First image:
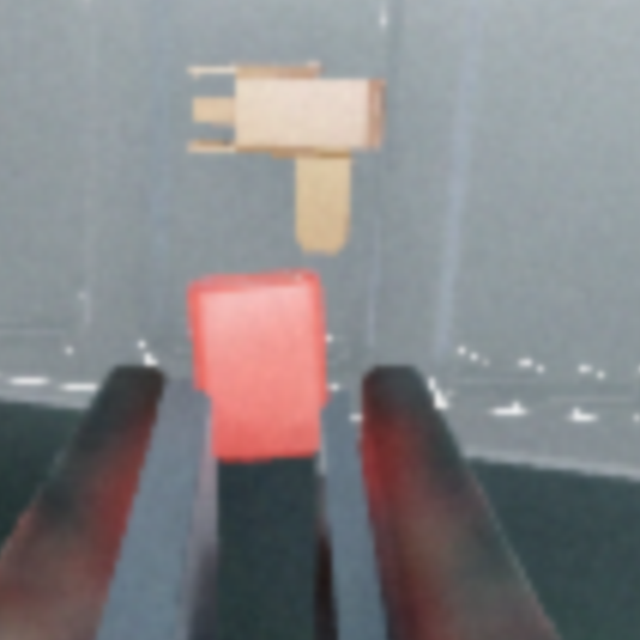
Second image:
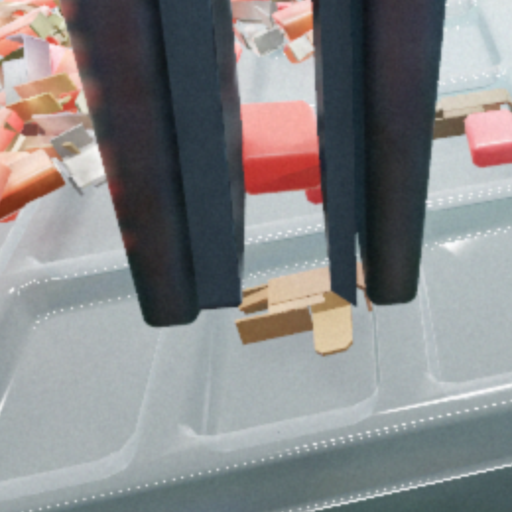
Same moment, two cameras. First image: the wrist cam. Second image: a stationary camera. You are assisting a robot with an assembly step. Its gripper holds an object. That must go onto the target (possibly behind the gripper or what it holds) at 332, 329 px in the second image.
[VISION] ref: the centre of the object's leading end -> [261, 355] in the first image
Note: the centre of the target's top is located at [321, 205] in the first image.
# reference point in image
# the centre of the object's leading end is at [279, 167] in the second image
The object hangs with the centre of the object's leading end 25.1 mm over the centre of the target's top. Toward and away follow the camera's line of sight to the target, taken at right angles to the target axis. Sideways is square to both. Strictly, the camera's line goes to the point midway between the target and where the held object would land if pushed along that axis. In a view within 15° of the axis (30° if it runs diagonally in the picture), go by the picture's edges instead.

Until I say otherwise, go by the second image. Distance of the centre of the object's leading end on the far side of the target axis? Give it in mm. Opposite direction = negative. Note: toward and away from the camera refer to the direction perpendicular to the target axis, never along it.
-6
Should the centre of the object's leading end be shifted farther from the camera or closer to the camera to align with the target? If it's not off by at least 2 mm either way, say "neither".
Farther
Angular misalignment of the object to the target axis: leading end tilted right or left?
Left
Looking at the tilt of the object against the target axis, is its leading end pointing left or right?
Left
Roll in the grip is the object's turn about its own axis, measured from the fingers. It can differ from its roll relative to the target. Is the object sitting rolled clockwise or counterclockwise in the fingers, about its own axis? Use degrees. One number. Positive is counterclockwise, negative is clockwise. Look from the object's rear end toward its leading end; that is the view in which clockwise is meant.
+4
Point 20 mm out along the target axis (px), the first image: [277, 250]
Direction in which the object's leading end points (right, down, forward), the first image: [0.05, -0.32, 0.94]
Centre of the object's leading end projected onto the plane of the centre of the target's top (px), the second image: [334, 361]
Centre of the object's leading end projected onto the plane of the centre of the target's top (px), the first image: [319, 274]
